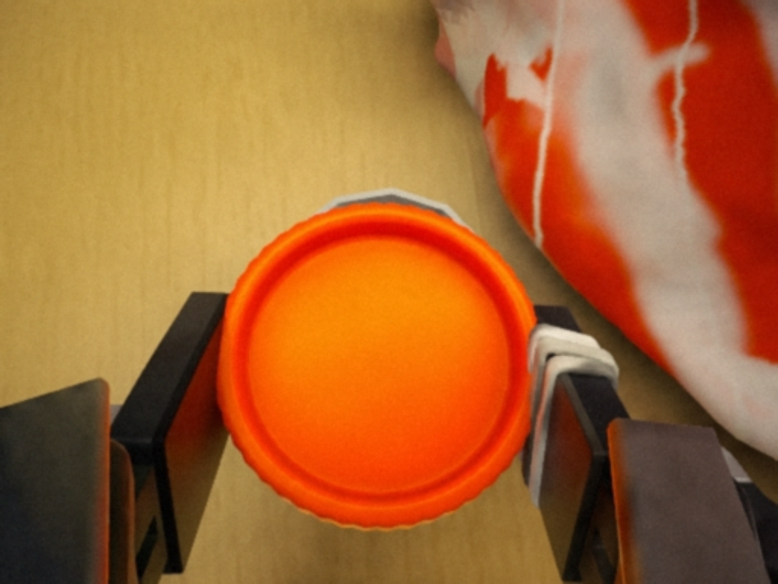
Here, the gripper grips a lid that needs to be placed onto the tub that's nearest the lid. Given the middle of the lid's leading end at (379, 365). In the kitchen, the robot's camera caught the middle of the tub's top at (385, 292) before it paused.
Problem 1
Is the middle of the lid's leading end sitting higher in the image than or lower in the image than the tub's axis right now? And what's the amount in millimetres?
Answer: Lower, 17.2 mm
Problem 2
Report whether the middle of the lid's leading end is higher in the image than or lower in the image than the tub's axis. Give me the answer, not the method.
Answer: Lower
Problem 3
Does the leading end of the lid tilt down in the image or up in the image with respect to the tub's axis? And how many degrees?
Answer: Down, 1 degree
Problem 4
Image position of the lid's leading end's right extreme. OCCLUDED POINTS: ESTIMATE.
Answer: (533, 366)
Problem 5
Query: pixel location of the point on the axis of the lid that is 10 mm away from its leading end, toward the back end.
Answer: (380, 350)
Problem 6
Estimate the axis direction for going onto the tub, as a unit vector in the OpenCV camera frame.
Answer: [-0.02, 0.31, 0.95]
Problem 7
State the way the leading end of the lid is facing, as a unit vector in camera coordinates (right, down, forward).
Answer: [-0.04, 0.33, 0.94]
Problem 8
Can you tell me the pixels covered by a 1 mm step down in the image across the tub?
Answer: 4.9
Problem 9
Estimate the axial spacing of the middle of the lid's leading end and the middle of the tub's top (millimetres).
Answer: 14.3 mm
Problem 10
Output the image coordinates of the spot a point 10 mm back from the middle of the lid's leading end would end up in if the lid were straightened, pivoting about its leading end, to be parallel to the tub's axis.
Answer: (379, 351)
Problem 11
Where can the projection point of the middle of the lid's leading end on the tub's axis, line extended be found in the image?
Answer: (386, 267)
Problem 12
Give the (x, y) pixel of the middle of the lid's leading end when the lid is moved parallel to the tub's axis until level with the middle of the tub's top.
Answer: (378, 380)
